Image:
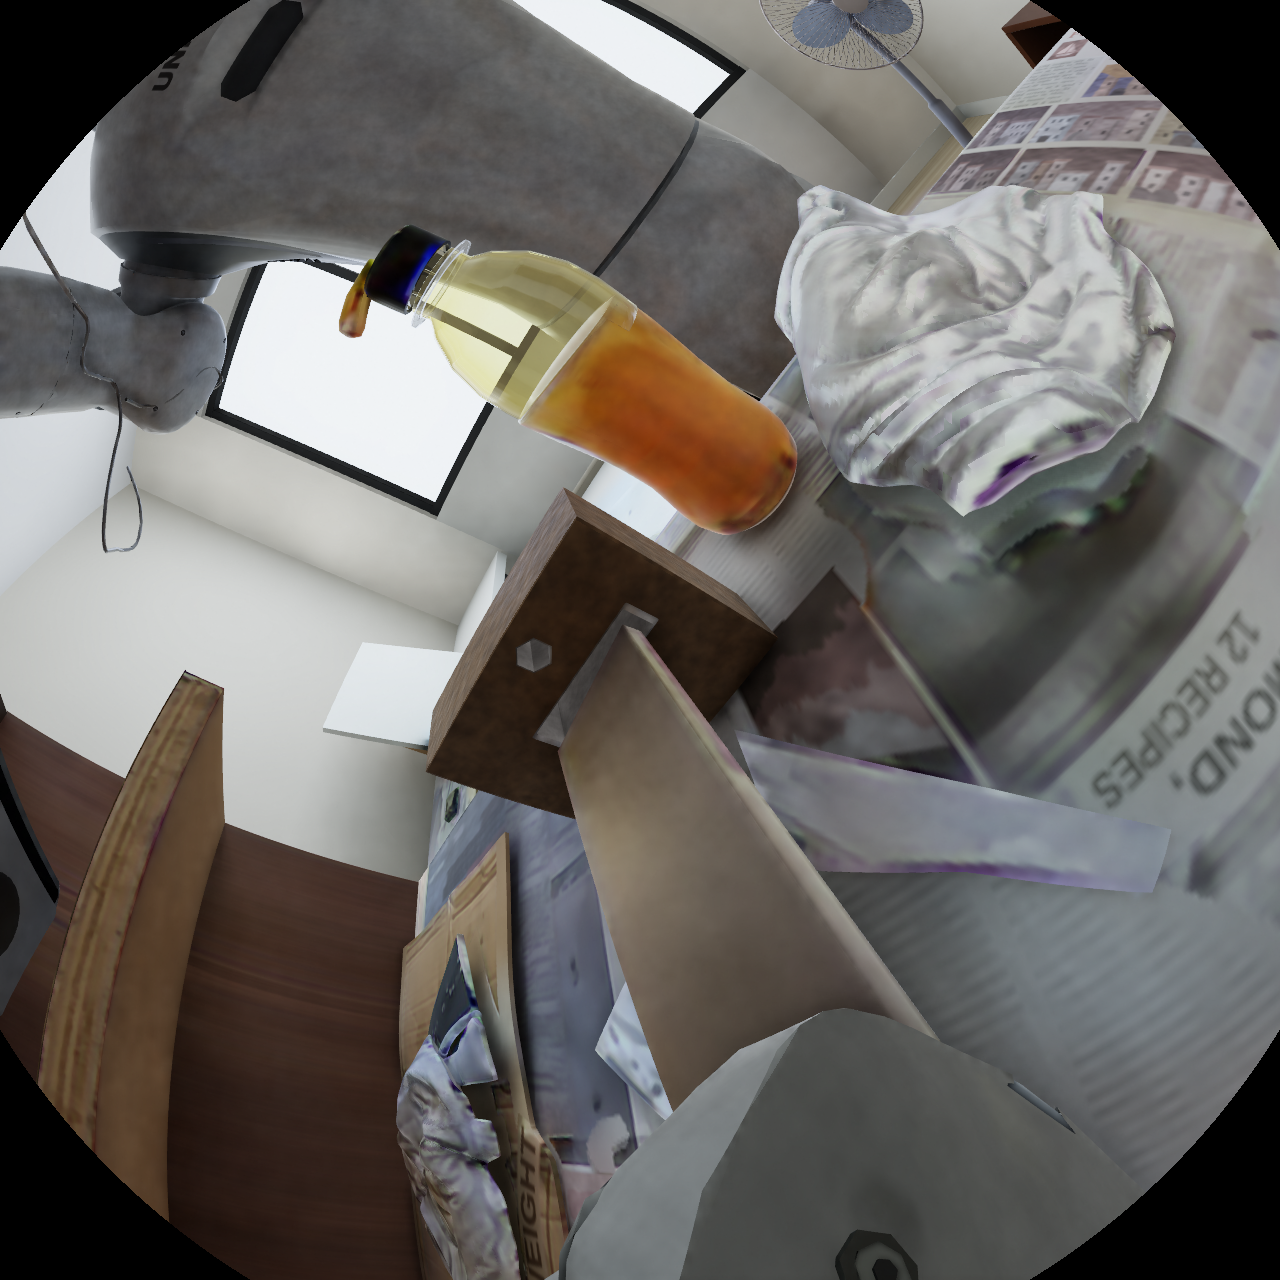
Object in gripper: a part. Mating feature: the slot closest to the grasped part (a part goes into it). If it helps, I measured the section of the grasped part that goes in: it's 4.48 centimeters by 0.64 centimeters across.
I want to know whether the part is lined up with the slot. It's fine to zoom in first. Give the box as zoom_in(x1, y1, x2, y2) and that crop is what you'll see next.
zoom_in(370, 430, 960, 1020)
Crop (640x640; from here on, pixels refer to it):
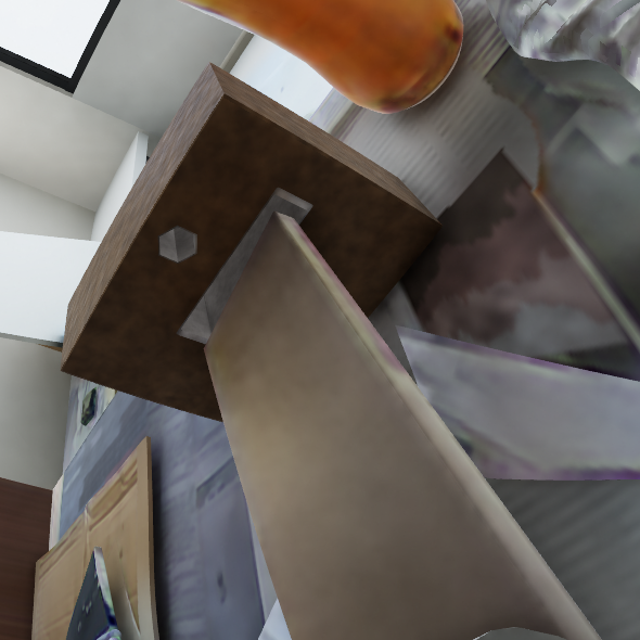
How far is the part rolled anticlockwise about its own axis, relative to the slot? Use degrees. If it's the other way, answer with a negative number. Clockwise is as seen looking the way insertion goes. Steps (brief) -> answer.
Across its leading end, its midline runs from (212, 348) to (284, 214)
Matched to the slot, that would run from (206, 346) to (290, 216)
So it's rolled about 5° anticlockwise
Final answer: +5
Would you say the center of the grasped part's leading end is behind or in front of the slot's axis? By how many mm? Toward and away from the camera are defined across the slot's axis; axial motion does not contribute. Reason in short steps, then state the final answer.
Leading end at (246, 284), slot at (240, 273)
Gap along the axis ≈ 2.9 mm
Pushed straight in, it lands at (244, 278)
Its miss has a component of 6.3 px away from the viewer
Scale that way ≈ 2.95 px/mm
Offset = 6.3 / 2.95 = 2.1 mm
Final answer: 2.1 mm behind
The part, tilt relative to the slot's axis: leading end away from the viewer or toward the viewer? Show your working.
If it were straight, the part would be seen about 37° from end-on
It's seen about 32° from end-on
Its rear end leans 37 - 32 = 5° toward the viewer, so its leading end points away from the viewer
Final answer: away
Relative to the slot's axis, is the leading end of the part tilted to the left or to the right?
left
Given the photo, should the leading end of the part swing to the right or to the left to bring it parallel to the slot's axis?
right
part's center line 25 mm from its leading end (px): (269, 335)
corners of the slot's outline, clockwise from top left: (274, 193), (307, 210), (212, 341), (180, 329)
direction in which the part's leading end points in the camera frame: [-0.28, -0.39, 0.87]
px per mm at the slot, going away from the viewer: 3.0
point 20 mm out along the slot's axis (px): (254, 318)
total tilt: 7°
